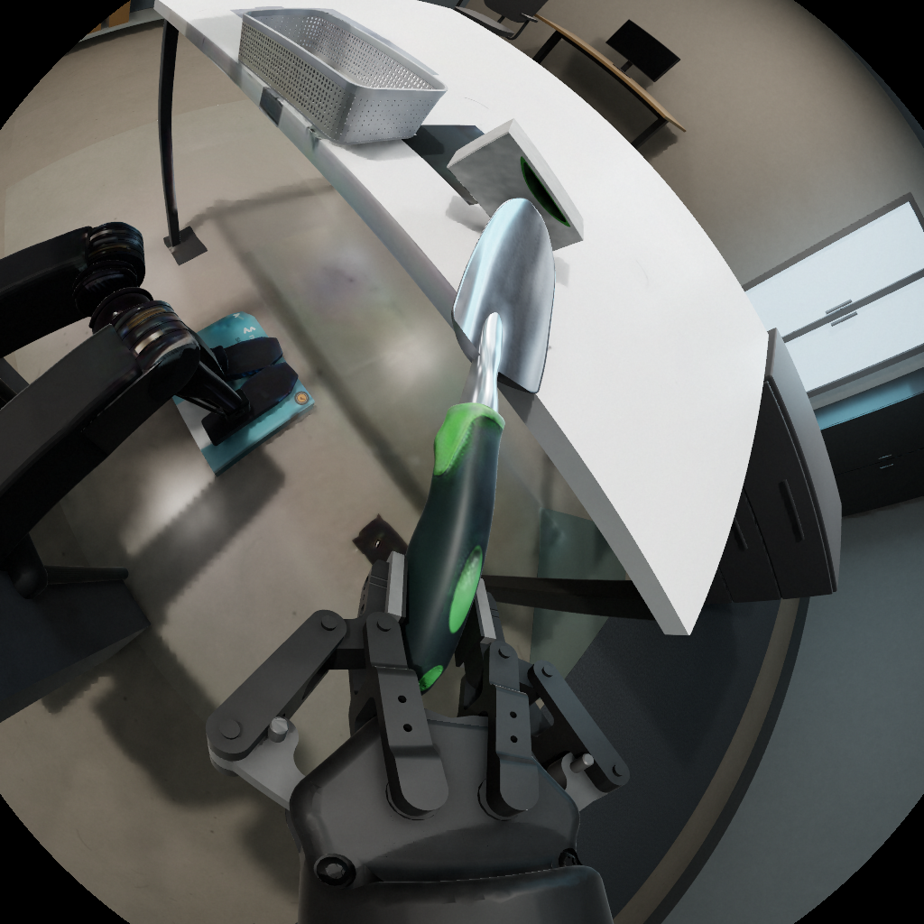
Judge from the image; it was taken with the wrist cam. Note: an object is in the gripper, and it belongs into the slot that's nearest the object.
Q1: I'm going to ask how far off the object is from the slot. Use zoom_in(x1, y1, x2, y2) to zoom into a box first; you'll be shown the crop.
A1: zoom_in(290, 100, 670, 480)
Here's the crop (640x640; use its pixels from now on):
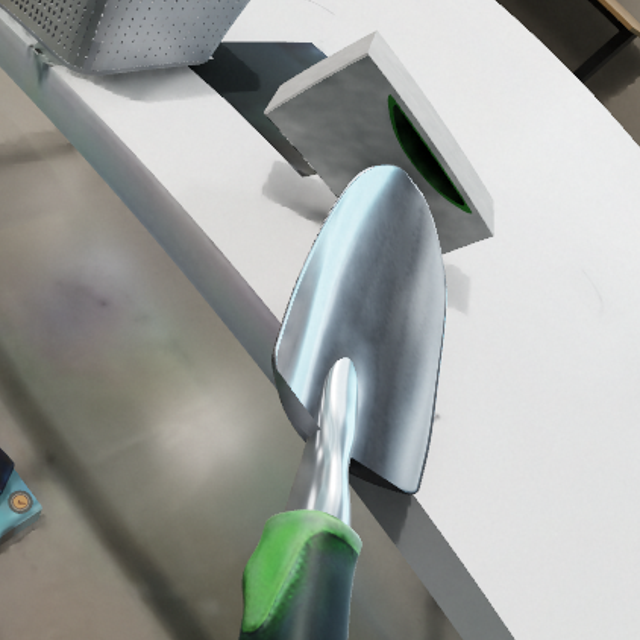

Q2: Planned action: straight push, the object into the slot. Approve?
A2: No. Tilt the object's rear end 5 degrees right and 8 degrees towards the camera, pivoting on its leading end. Move the object 3 mm right and 5 mm towards the camera. Then guide it straight in.
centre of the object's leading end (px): (413, 181)
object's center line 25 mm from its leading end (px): (401, 218)
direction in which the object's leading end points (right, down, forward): [0.28, -0.93, 0.24]
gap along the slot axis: 12 mm
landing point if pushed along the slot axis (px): (415, 168)
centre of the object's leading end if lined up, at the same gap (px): (422, 173)
